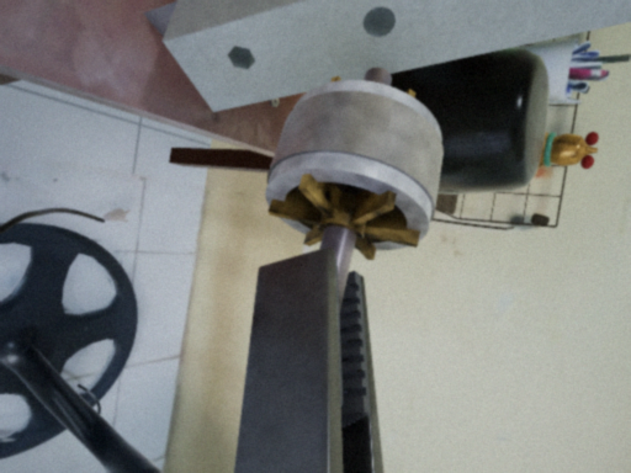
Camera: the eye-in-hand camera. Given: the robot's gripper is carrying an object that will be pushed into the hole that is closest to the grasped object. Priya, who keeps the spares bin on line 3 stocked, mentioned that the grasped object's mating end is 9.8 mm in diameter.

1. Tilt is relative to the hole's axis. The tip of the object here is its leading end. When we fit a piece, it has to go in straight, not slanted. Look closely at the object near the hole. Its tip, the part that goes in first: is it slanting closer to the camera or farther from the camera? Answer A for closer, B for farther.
A
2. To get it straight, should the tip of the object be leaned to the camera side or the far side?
Lean it 4° to the far side.
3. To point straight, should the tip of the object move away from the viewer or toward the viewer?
away
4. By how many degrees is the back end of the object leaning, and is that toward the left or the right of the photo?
11°, toward the left.
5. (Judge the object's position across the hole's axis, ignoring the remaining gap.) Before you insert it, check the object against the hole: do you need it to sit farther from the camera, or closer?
Farther
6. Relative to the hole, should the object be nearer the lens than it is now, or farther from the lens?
Farther
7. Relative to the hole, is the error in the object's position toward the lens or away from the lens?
Toward the lens
